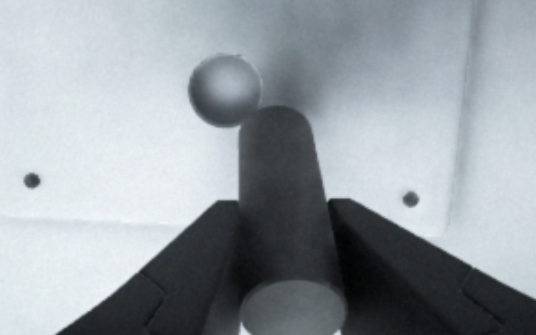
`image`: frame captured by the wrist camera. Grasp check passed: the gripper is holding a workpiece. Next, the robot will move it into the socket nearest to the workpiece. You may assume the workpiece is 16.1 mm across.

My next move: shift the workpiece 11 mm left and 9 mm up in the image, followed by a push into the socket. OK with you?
Not yet. Swing the workpiece's back end 25 deg up in the image, pivoting on its leading end. Then make that move, and slide it straight in.
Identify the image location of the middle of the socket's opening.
(225,90)
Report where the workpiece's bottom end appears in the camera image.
(275,136)
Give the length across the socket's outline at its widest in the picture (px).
75
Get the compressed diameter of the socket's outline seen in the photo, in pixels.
73
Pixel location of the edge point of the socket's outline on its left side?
(188,90)
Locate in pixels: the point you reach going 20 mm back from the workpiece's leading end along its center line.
(281,193)
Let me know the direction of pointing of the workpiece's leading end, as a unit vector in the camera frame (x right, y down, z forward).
[0.01, -0.56, 0.83]
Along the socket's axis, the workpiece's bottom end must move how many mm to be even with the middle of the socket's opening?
Unclear when looking along the axis: roughly 7 to 22 mm. A side view would settle it.
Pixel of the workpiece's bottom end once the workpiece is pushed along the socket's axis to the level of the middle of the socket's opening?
(271,130)
